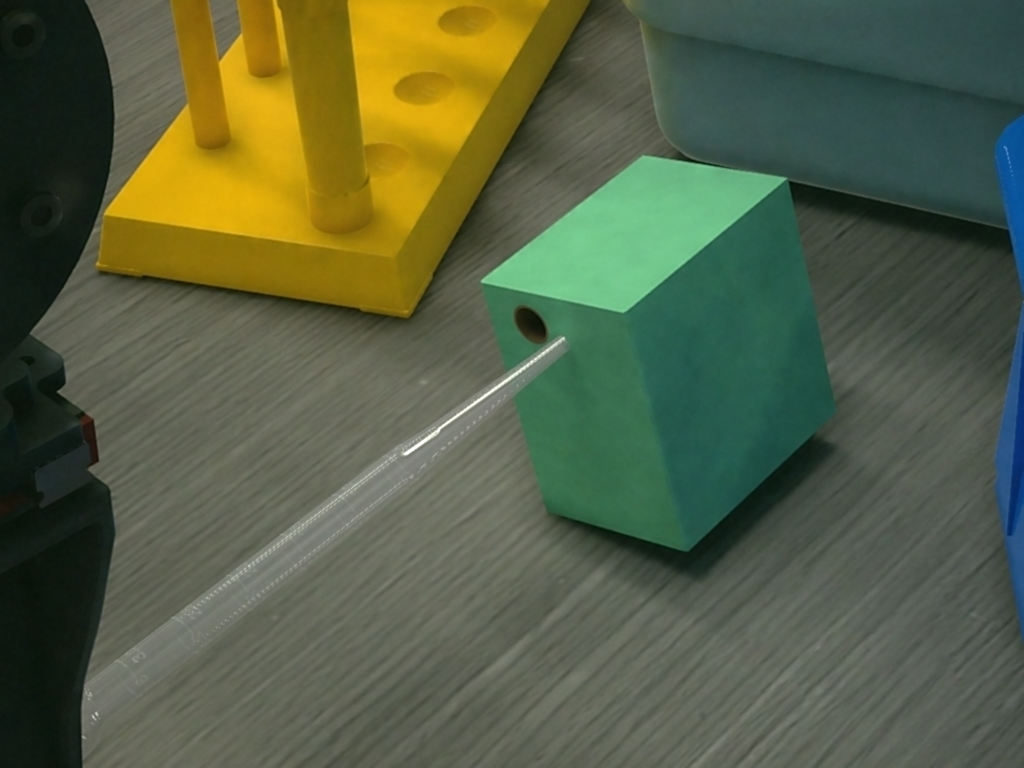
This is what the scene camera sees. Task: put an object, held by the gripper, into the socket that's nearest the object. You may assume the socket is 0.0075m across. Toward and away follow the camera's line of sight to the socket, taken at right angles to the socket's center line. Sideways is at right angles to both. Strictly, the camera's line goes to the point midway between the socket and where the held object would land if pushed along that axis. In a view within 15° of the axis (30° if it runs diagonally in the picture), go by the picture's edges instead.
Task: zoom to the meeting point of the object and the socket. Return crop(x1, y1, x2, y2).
crop(440, 260, 650, 470)
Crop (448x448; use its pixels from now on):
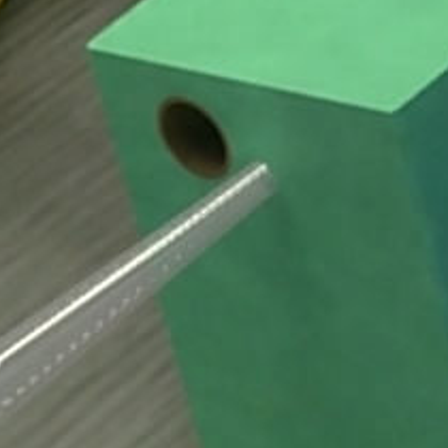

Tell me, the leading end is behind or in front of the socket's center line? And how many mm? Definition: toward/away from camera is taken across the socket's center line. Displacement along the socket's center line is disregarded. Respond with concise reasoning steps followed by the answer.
Leading end at (264, 176), socket at (193, 138)
Gap along the axis ≈ 0.9 mm
Pushed straight in, it lands at (270, 171)
Its miss has a component of 39.1 px toward the viewer
Scale that way ≈ 6.63 px/mm
Offset = 39.1 / 6.63 = 5.9 mm
=> 5.9 mm in front

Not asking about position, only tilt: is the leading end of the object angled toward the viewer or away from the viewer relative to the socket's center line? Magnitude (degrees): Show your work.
If it were straight, the object would be seen about 54° from end-on
It's seen about 60° from end-on
Its back end leans 60 - 54 = 6° away from the viewer, so its leading end points toward the viewer
=> 6 degrees toward
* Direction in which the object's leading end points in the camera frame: [0.70, -0.54, 0.47]
